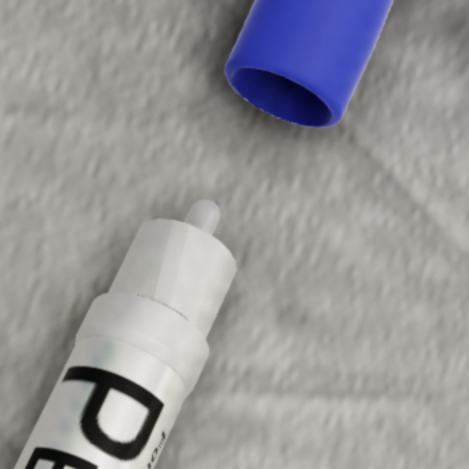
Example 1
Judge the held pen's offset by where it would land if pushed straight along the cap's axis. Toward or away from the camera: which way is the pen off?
Toward the camera

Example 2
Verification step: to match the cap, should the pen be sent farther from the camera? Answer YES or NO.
YES

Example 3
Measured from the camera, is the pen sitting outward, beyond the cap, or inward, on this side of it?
Inward

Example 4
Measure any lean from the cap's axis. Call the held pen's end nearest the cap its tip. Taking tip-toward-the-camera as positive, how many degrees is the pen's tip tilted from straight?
-15 degrees

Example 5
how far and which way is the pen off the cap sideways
2.5 mm left

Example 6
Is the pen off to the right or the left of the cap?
It's off to the left.
